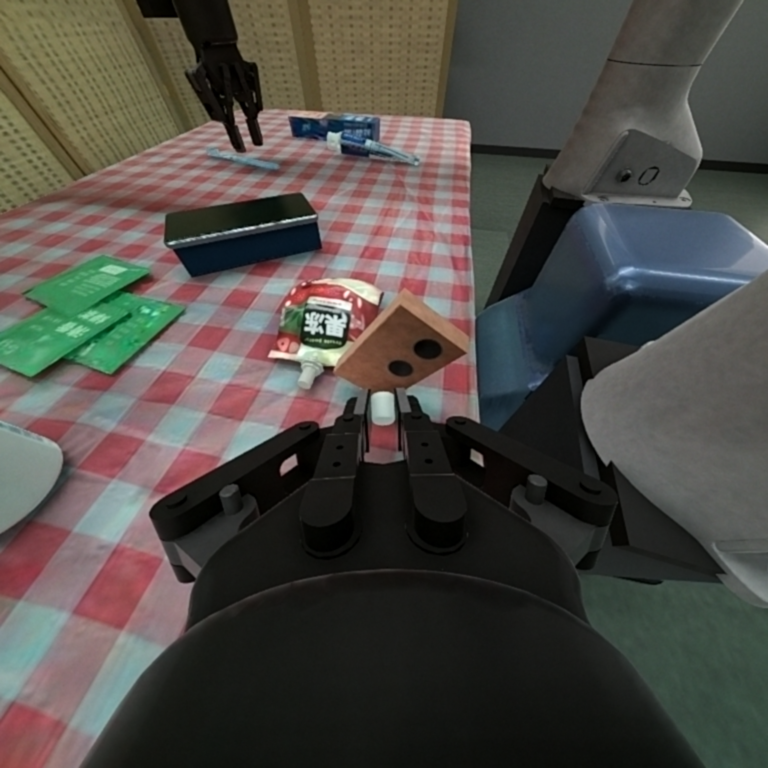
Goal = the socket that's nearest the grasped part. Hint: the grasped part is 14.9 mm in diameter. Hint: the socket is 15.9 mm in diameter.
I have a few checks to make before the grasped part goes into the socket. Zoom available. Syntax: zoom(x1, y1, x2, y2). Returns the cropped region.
zoom(320, 320, 420, 420)
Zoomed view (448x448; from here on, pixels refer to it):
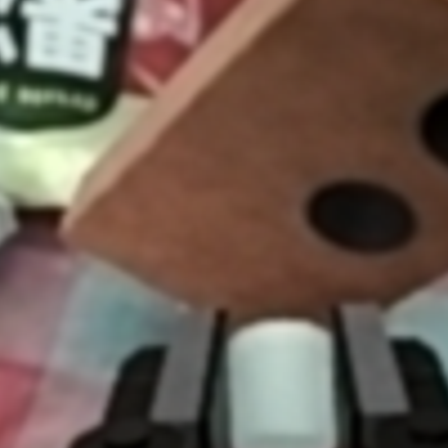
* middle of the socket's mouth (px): x=360, y=218
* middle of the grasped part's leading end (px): x=281, y=346
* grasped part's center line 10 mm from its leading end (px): x=283, y=412
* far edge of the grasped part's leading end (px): x=276, y=371
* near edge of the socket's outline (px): x=369, y=185
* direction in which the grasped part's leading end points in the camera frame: [-0.02, -0.86, 0.52]
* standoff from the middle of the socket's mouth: 22.0 mm
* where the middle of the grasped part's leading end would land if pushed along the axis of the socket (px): x=311, y=224
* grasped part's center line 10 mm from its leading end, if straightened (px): x=266, y=409

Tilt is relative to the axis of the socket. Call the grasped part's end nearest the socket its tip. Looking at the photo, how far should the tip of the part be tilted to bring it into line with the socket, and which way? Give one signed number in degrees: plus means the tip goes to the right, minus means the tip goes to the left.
13.1°

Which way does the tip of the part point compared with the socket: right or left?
Left

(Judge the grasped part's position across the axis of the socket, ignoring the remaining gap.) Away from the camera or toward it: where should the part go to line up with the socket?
Toward it

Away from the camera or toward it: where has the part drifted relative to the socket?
Away from it
